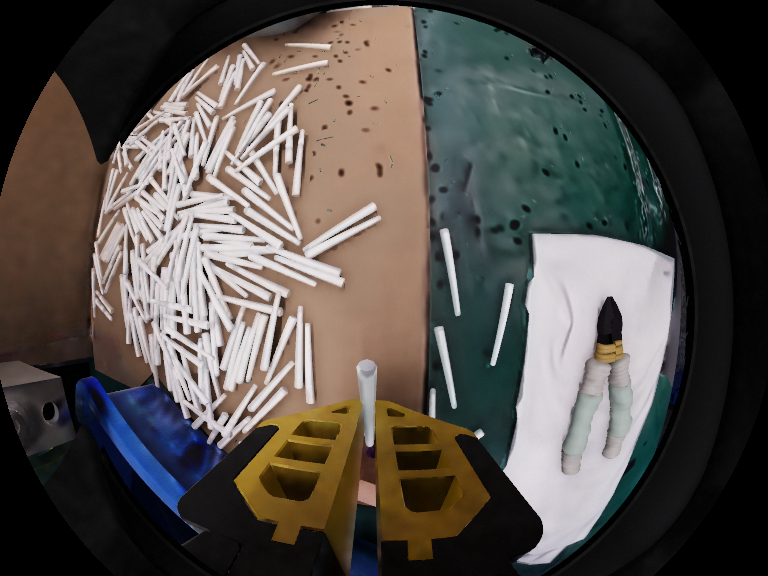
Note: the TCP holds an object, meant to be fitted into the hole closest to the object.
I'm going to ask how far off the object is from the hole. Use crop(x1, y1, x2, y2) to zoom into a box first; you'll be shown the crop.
crop(330, 400, 430, 500)
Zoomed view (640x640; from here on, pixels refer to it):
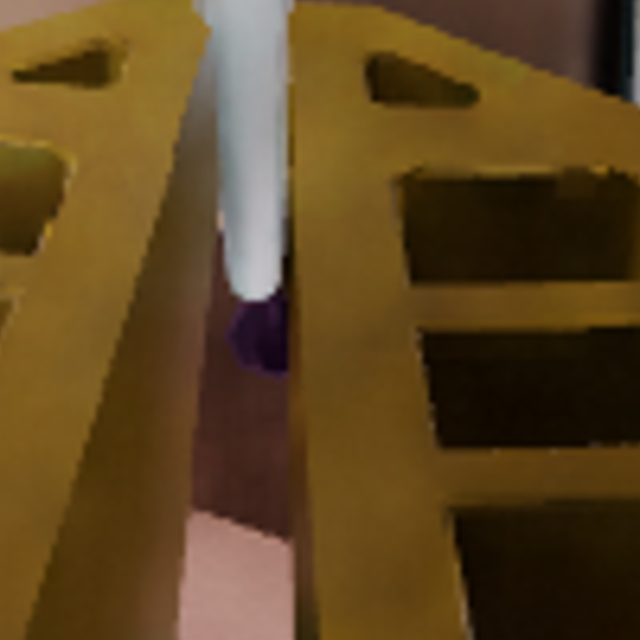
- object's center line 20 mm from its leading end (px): (249, 136)
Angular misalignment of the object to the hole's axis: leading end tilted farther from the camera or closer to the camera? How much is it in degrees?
1.8 degrees farther
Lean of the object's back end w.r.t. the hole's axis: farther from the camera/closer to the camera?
closer
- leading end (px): (255, 283)
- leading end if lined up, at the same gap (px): (261, 278)
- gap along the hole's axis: 9.3 mm
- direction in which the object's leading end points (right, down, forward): [-0.02, 0.85, 0.52]
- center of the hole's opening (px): (276, 334)
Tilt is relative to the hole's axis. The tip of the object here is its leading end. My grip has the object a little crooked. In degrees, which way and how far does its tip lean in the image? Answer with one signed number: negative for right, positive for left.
5.3°
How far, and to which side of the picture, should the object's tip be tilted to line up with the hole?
5.3° to the right
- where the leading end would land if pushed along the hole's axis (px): (270, 338)
